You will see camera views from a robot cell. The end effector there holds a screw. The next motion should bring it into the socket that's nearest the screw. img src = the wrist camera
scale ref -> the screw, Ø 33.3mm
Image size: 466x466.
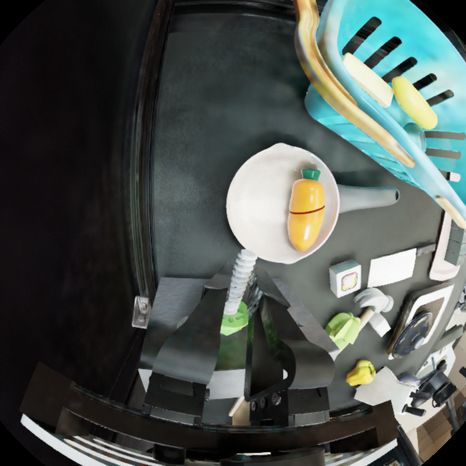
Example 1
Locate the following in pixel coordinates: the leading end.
(224, 322)
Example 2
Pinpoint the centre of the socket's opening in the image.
(199, 327)
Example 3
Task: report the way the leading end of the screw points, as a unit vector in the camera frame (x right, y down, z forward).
[-0.26, 0.90, 0.35]
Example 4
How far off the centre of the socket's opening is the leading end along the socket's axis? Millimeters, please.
11.3 mm
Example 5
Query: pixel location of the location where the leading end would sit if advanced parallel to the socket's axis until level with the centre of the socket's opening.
(223, 332)
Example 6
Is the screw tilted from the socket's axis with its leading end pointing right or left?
Left
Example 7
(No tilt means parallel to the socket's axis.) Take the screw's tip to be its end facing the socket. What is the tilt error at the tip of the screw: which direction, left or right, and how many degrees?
Left, 9.2°
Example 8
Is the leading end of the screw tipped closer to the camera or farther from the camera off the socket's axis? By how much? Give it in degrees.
Farther, 6.9°
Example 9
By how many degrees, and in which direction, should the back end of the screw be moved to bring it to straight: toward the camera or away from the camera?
6.9°, away from the camera
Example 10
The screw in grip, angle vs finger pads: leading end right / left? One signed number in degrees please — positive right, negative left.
1.4
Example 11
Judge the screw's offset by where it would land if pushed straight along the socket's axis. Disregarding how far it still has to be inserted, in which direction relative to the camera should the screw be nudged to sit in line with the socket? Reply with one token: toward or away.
away
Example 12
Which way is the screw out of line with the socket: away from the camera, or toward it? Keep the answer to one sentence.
It is out of line toward the camera.
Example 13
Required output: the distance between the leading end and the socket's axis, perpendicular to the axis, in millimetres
19.1 mm
